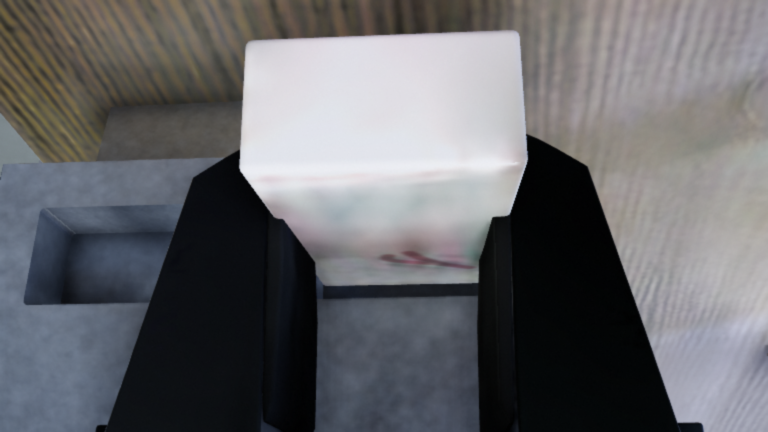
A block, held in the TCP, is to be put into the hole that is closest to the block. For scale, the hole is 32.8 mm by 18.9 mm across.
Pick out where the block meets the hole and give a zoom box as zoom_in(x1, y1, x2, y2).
zoom_in(260, 0, 690, 430)
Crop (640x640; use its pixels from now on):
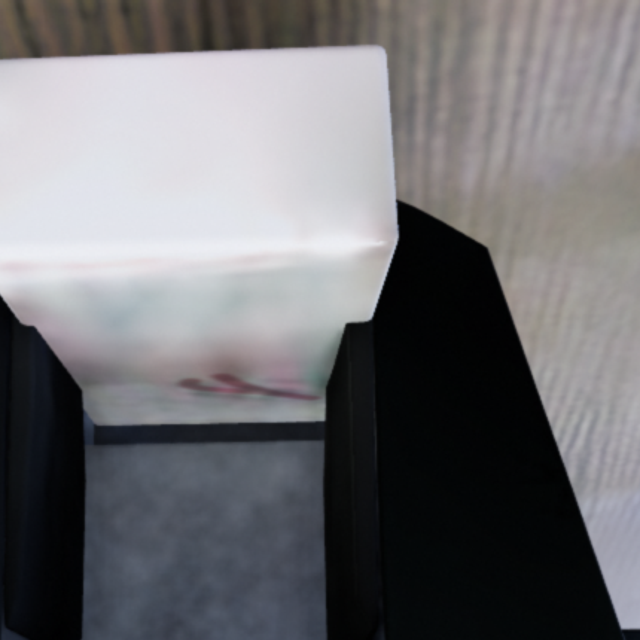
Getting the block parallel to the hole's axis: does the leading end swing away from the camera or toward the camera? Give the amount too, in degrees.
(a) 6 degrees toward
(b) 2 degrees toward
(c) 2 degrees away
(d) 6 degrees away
a
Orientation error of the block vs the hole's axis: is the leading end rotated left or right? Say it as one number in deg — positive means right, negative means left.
1
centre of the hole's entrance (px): (215, 366)
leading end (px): (214, 362)
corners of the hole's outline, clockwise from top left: (82, 298), (348, 290), (358, 439), (77, 445)
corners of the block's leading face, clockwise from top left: (95, 305), (333, 299), (339, 422), (93, 427)
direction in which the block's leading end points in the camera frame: [0.06, 0.28, 0.96]
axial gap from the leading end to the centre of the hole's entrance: 1.3 mm
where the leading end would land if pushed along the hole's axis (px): (215, 366)
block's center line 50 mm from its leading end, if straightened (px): (194, 136)
